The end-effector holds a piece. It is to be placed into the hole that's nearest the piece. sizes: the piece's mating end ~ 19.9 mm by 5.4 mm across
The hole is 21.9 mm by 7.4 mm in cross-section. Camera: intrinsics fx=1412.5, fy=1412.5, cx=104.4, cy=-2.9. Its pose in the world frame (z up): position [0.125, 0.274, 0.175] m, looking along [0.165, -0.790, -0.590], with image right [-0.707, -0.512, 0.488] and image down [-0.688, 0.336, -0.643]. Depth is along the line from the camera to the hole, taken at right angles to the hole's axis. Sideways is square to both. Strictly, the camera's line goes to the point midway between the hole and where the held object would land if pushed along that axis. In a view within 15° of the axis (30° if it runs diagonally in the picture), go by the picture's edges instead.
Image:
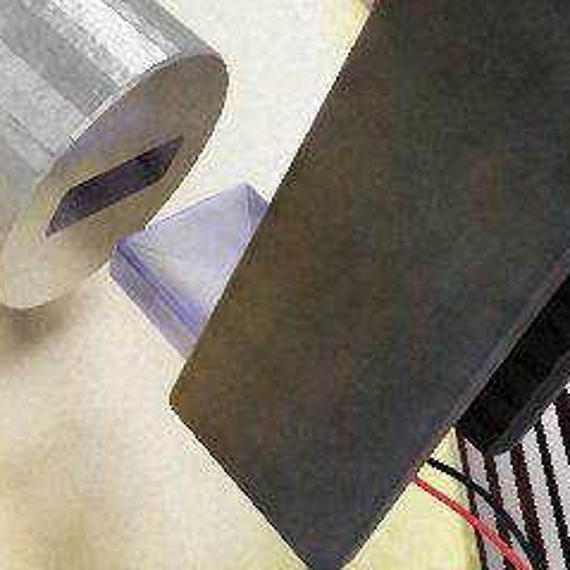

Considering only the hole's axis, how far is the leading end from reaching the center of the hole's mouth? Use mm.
8 mm
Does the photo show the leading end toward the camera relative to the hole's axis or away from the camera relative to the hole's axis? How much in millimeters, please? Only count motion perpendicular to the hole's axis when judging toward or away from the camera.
toward, 1 mm
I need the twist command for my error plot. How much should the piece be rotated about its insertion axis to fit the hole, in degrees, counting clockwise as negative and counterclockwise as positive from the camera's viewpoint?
-9°
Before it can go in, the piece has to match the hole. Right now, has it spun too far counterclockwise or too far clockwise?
counterclockwise
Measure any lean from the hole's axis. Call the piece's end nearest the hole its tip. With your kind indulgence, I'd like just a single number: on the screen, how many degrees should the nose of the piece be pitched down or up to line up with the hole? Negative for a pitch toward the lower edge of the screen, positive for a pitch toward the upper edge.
-4°
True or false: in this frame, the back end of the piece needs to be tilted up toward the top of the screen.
True
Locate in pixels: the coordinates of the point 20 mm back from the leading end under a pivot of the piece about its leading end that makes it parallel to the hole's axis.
[316, 349]
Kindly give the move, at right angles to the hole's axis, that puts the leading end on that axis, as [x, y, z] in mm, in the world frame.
[-0.3, 0.2, -1.5]
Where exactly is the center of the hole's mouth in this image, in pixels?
[117, 184]
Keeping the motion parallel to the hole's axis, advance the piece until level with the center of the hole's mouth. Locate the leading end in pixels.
[123, 173]
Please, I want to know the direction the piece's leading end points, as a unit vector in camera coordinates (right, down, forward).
[-0.61, -0.60, 0.51]
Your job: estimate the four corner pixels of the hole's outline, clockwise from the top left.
[64, 190], [187, 131], [164, 178], [41, 240]
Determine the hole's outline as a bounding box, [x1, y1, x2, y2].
[41, 131, 187, 240]
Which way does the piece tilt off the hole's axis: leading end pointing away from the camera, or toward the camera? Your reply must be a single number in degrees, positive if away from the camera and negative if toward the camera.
+6
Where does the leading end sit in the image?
[176, 222]
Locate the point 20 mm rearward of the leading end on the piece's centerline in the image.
[303, 357]
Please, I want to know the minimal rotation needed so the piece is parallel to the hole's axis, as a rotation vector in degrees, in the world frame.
[1, -1, 7]
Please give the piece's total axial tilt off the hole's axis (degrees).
7°
